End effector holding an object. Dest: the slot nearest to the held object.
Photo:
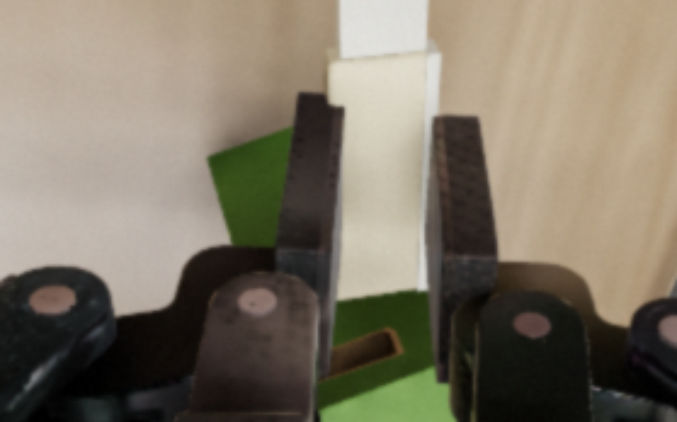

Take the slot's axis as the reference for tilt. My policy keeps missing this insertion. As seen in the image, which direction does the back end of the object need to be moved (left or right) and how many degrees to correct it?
Left, 13.4 degrees

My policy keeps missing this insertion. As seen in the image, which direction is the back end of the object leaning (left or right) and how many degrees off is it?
Right, 13.4 degrees

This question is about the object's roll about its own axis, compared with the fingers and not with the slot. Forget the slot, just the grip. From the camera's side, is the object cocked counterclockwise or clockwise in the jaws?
counterclockwise

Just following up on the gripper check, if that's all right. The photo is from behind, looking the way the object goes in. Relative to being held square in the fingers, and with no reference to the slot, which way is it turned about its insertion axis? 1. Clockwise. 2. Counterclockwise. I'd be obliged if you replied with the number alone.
2

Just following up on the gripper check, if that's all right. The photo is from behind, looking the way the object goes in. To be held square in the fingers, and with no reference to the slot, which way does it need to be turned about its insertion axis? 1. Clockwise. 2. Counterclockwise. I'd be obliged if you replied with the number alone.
1

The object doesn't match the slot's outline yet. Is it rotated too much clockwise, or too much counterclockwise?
It's rotated too much clockwise.

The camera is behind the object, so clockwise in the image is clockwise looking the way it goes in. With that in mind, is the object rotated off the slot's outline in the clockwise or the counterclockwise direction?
It's rotated off in the clockwise direction.

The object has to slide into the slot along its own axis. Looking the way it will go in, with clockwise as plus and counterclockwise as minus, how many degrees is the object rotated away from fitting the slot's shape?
+3.3°

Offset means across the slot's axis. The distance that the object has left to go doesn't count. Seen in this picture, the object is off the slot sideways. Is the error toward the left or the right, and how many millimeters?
Toward the right, 8.4 mm

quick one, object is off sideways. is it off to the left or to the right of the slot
to the right

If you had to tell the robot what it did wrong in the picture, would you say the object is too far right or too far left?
I'd say it's too far right.

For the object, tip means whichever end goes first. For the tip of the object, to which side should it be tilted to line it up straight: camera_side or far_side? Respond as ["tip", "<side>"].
["tip", "far_side"]

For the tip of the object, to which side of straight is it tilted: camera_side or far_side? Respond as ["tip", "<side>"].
["tip", "camera_side"]

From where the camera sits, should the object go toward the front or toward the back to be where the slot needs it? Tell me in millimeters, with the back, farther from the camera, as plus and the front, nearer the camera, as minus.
+4.1 mm

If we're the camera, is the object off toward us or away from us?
toward us

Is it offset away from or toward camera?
Toward
